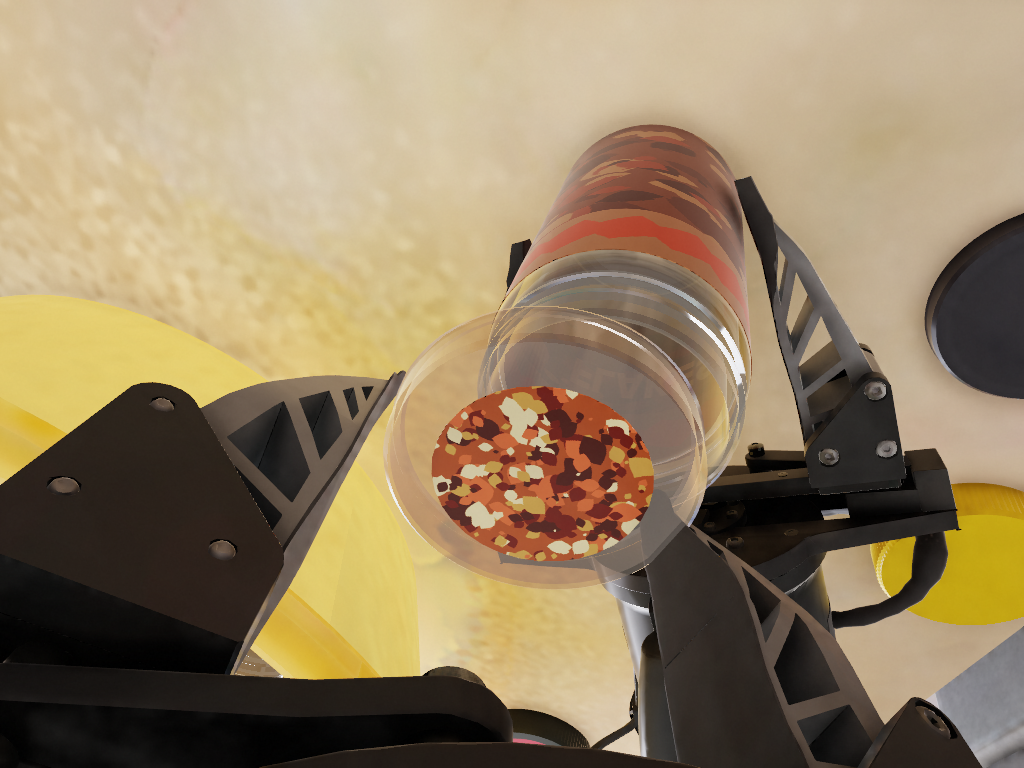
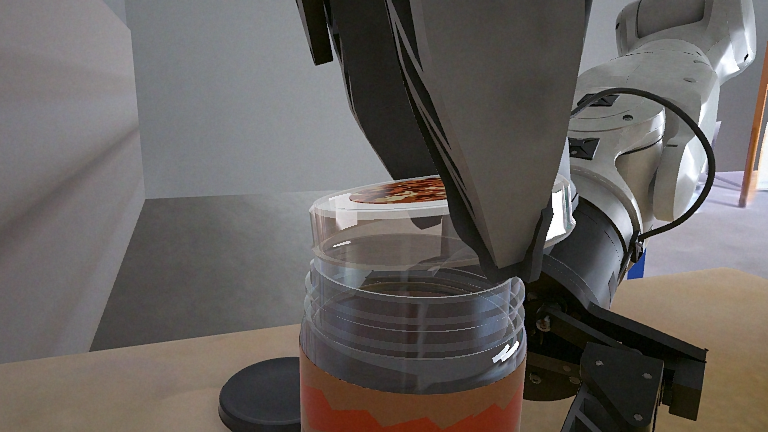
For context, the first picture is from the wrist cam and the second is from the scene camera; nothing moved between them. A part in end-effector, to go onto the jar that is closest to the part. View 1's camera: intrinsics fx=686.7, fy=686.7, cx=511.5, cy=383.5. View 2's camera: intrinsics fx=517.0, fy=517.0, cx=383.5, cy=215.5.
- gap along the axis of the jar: 10.2 mm
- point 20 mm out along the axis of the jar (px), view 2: (416, 189)
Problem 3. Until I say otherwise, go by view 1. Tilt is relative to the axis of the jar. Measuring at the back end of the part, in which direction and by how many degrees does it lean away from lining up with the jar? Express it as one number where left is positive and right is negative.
-7°
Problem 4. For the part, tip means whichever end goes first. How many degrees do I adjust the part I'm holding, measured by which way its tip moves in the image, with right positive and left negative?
7°
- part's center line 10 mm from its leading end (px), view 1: (541, 474)
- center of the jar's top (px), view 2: (414, 259)
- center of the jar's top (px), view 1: (602, 425)
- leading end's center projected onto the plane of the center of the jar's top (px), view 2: (437, 271)
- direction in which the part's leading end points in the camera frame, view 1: [0.11, -0.52, 0.85]
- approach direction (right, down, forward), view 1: [0.24, -0.57, 0.78]
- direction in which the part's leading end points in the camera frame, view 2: [0.12, 0.98, 0.17]
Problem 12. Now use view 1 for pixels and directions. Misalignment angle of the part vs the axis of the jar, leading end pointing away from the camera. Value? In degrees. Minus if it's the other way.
+6
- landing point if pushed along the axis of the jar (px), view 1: (554, 415)
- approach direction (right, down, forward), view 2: [-0.02, 0.97, 0.23]
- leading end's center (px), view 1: (545, 444)
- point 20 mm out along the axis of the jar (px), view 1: (588, 487)
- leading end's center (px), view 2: (439, 233)
